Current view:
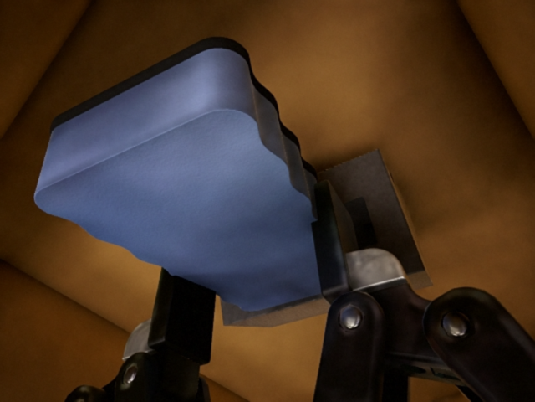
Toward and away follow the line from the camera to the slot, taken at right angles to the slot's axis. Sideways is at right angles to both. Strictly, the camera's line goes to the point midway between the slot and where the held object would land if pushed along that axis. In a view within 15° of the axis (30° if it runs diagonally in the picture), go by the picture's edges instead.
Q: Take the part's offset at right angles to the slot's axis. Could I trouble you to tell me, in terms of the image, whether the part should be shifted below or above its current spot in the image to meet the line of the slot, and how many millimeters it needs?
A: Above, 17.4 mm
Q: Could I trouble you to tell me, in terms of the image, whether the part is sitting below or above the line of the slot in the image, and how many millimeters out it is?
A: Below, 17.4 mm
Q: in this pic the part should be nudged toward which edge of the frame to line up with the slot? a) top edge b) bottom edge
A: a
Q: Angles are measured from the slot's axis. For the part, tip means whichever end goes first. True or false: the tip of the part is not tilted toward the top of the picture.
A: True
